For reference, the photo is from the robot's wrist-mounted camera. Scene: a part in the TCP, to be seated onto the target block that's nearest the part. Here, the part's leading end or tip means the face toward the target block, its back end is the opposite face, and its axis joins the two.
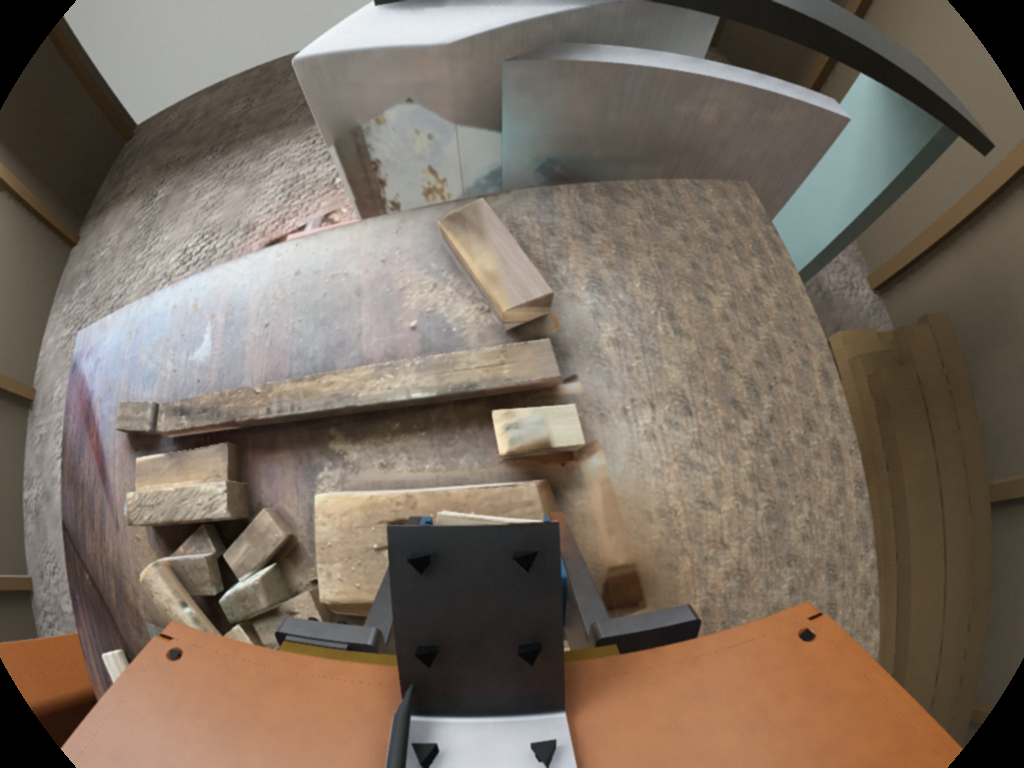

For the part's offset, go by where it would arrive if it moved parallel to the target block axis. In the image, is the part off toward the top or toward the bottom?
Top
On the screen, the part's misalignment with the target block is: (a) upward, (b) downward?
(a) upward
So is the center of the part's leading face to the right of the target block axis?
yes
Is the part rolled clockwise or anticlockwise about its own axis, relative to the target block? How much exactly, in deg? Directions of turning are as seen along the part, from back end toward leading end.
11° clockwise
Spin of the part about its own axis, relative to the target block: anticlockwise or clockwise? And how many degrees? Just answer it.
11° clockwise
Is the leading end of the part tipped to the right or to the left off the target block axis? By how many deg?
0°
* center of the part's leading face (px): (490, 544)
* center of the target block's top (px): (430, 549)
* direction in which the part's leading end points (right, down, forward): [-0.03, 0.28, 0.96]
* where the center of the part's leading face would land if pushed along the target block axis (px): (491, 540)
